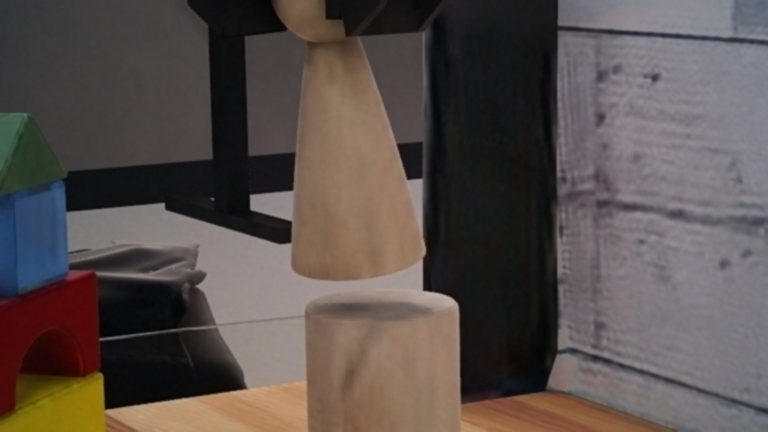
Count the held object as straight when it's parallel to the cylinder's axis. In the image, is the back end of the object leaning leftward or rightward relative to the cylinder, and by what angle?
Leftward, 5°
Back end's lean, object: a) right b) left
b
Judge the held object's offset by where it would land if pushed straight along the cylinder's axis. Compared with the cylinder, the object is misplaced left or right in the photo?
Left
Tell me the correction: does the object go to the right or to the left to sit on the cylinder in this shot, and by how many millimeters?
To the right, 4.1 millimeters
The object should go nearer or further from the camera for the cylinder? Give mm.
Further, 6.6 mm.
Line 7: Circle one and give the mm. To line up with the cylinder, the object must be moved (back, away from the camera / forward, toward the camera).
Back, away from the camera, 6.6 mm
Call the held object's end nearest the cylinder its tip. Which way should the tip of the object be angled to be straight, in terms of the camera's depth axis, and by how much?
Toward the camera, 8°
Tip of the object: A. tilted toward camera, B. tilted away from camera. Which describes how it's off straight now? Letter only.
B
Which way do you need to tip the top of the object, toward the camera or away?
away
